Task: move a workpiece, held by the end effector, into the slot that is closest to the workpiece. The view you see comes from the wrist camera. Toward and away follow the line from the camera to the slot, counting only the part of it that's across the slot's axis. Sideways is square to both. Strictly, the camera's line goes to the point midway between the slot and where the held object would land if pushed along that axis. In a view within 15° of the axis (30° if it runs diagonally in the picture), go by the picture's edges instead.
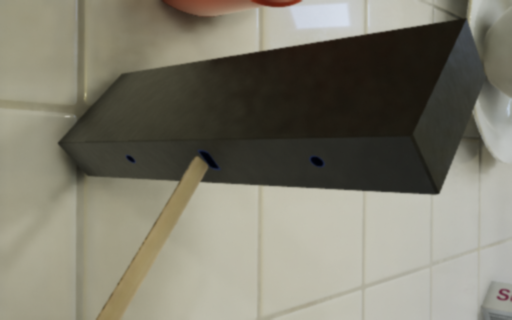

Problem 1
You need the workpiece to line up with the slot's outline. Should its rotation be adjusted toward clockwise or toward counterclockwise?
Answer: It should be adjusted toward clockwise.
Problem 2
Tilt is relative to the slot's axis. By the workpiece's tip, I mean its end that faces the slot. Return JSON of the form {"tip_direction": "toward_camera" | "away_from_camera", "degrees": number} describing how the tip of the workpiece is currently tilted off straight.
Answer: {"tip_direction": "away_from_camera", "degrees": 5}
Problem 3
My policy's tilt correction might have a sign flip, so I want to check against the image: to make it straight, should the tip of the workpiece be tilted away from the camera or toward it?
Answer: The tip should be tilted toward the camera.
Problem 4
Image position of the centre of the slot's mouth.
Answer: [209, 160]
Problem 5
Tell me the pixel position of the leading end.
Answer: [201, 161]
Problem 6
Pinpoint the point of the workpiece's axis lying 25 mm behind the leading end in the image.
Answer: [161, 225]
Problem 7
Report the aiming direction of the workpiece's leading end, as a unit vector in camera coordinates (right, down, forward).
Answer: [0.39, -0.71, 0.58]
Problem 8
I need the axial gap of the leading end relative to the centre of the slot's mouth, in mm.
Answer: 2.6
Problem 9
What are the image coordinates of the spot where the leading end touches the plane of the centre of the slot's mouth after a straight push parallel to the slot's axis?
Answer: [206, 155]
